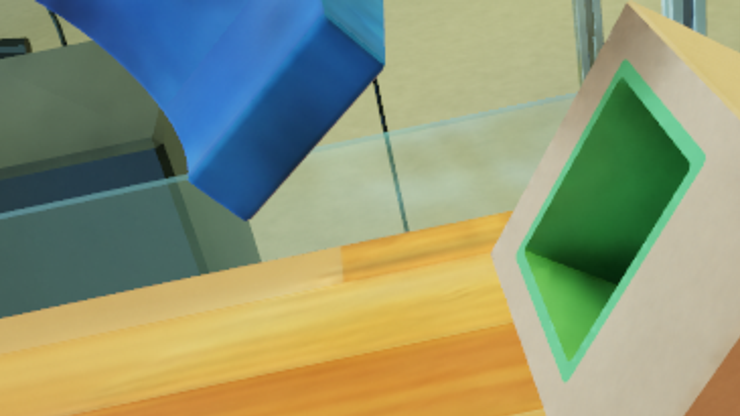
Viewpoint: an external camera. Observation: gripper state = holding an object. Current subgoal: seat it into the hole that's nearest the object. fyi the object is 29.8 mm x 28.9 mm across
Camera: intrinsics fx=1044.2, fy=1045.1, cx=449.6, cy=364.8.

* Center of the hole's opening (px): [596, 214]
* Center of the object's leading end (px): [319, 103]
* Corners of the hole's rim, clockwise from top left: [621, 75], [692, 165], [568, 364], [523, 251]
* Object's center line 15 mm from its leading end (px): [229, 32]
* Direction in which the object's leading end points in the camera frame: [0.74, 0.51, 0.44]
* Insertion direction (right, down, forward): [0.89, 0.28, 0.35]
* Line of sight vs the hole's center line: 65.0°
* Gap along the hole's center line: 37.0 mm
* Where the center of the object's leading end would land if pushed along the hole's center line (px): [549, 194]
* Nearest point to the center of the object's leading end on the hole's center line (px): [341, 113]

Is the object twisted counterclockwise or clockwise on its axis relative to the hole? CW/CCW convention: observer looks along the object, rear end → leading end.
Clockwise

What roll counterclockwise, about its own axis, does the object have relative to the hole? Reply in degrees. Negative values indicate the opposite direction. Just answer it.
-4.2

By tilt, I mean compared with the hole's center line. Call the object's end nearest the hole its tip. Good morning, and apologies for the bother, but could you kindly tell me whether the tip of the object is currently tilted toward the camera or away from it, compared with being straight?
Away

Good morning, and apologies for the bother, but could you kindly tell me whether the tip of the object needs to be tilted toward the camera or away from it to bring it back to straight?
Toward

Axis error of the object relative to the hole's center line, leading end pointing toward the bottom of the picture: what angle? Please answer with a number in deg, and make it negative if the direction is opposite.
16.4

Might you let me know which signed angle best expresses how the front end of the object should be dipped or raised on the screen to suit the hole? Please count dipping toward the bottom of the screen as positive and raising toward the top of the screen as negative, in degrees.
-16.4°

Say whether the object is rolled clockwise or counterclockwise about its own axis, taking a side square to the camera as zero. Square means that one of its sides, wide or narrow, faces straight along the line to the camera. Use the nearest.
Clockwise

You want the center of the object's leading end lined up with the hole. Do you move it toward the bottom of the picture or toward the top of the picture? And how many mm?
Down, 0.1 mm

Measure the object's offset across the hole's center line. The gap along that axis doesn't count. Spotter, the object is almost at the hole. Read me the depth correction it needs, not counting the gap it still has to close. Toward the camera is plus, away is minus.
+18.0 mm

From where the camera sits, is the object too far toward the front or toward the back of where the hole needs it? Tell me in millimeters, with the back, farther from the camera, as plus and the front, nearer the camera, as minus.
+18.0 mm
